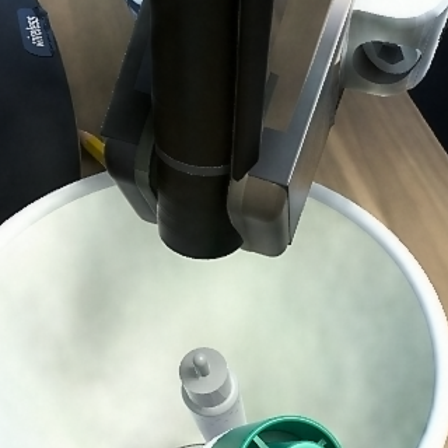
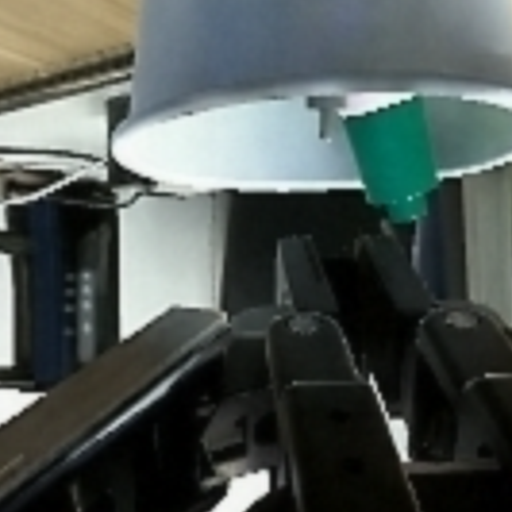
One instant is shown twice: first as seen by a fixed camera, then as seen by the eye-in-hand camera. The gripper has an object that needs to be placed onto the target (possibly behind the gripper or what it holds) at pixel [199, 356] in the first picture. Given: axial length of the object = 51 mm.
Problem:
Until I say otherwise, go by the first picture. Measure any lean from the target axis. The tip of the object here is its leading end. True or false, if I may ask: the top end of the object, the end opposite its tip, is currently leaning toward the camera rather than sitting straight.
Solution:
False
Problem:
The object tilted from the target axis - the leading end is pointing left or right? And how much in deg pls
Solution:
left, 1°
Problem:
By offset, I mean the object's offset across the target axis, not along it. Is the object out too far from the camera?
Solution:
Yes
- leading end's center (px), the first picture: [202, 229]
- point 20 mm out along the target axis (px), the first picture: [199, 277]
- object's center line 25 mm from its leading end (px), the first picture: [206, 43]
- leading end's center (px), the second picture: [330, 263]
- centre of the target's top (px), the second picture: [326, 140]
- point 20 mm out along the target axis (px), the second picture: [329, 234]
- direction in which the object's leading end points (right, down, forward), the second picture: [-0.03, -1.00, 0.07]
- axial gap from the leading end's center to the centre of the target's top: 26 mm
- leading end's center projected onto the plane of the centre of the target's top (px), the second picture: [325, 137]
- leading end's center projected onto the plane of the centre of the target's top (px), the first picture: [202, 342]
